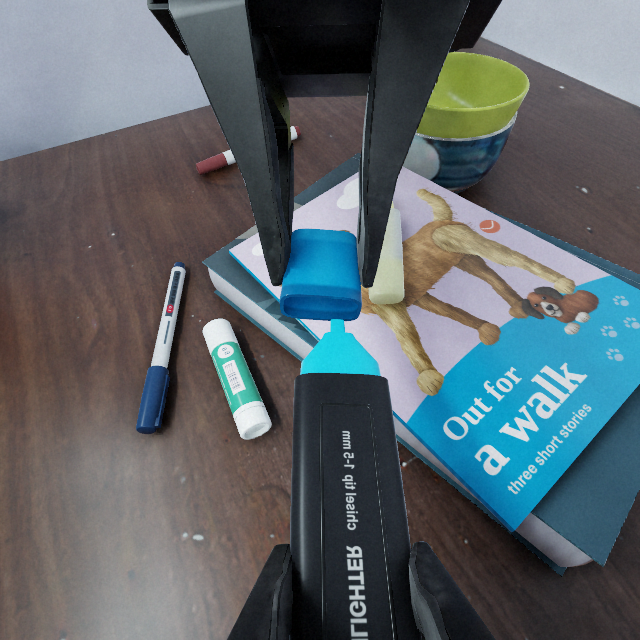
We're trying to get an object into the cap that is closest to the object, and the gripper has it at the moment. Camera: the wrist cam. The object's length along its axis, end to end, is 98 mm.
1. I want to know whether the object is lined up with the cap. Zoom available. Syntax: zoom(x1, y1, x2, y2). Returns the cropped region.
zoom(220, 250, 430, 460)
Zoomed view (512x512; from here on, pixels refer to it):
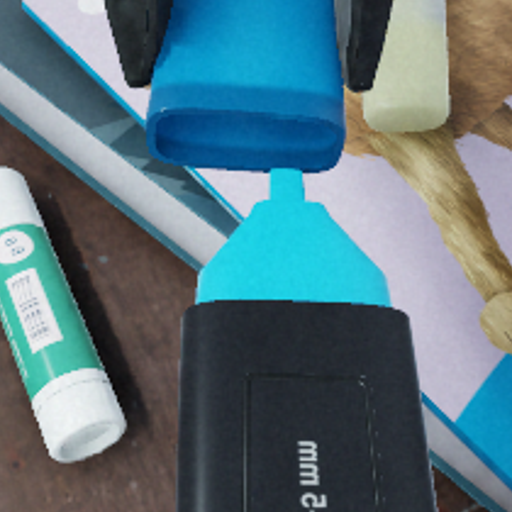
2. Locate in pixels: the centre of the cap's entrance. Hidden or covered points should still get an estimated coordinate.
(245, 142)
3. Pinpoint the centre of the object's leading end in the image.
(285, 170)
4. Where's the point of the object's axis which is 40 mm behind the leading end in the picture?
(300, 447)
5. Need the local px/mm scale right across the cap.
7.4
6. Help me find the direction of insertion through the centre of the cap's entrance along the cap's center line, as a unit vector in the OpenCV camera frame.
[0.04, -0.81, 0.58]
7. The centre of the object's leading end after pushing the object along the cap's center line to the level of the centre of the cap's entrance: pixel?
(285, 159)
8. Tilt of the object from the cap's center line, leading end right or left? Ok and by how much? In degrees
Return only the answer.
left, 3°
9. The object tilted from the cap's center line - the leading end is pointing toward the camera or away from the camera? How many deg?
away, 5°
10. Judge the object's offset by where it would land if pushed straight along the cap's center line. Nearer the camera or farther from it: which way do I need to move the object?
Nearer the camera.
